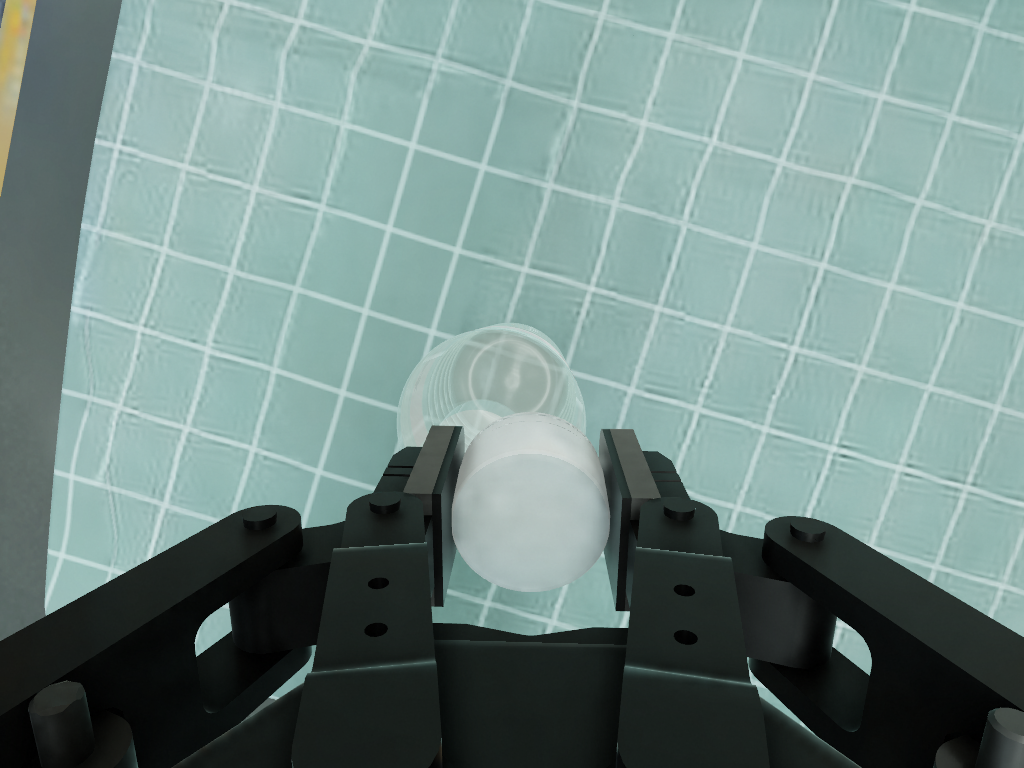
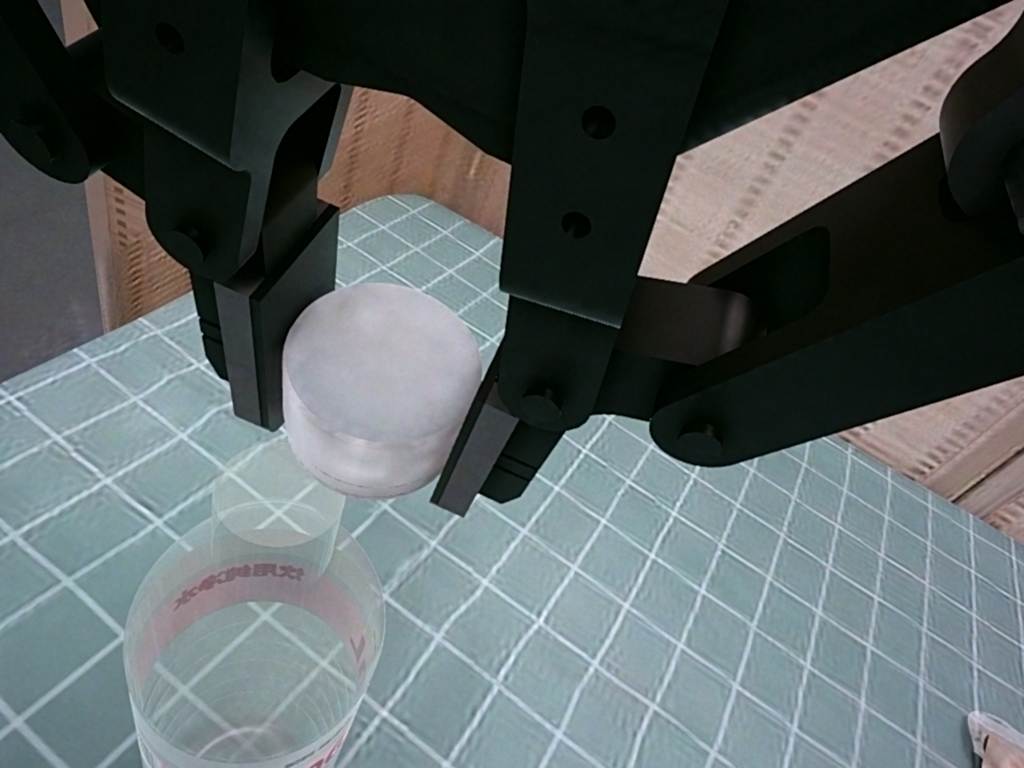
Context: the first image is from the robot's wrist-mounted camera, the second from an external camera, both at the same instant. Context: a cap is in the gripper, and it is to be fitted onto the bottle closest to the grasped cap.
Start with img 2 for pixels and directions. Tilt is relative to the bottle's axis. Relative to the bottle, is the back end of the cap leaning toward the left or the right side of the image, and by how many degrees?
Toward the left side, 3 degrees
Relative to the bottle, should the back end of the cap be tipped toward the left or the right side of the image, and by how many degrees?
Toward the right side, 3 degrees
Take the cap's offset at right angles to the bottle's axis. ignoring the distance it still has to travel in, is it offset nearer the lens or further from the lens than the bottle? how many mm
nearer the lens, 2.4 mm
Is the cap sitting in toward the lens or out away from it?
in
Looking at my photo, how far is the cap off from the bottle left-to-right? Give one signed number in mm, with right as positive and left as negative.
+14.7 mm
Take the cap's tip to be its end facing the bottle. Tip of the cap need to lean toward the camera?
Yes
